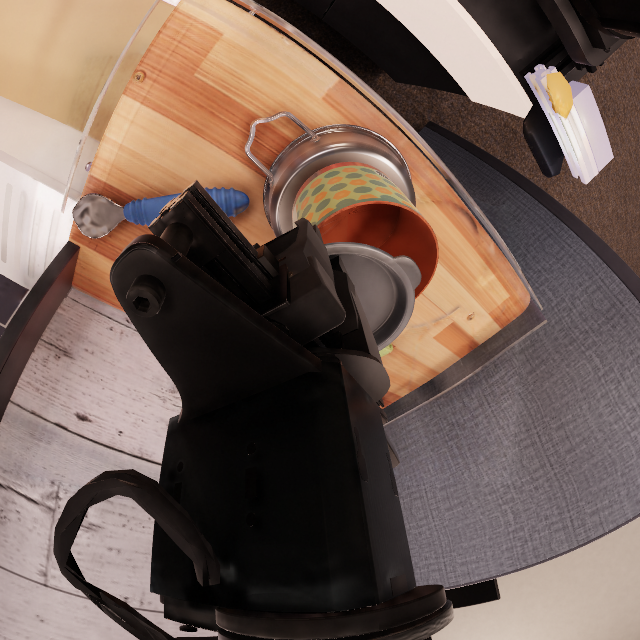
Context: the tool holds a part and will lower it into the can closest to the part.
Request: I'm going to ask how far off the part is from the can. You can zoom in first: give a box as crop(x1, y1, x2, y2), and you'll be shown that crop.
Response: crop(150, 100, 480, 430)
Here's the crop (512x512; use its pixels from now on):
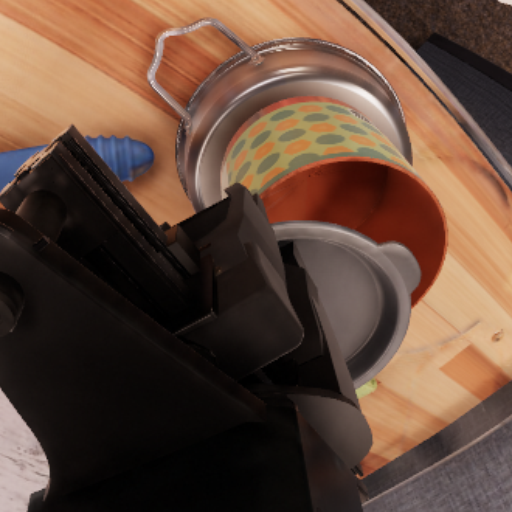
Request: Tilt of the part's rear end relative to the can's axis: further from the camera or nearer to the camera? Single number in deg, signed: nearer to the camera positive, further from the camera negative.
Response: 1
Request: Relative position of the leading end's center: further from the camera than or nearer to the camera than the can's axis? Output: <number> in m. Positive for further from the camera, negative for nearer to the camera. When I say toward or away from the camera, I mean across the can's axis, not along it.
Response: 0.0057
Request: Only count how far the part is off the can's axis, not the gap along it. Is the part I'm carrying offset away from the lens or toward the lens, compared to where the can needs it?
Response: It's offset away from the lens.
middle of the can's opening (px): [342, 260]
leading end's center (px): [287, 316]
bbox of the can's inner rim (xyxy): [233, 161, 444, 339]
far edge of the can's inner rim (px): [358, 335]
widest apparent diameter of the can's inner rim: 216 px
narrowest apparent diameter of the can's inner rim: 173 px
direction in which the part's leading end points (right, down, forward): [-0.10, -0.68, 0.72]
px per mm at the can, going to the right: 3.6
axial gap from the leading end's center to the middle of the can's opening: 0.0100 m
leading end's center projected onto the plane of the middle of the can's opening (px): [283, 293]
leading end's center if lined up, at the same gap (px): [351, 282]
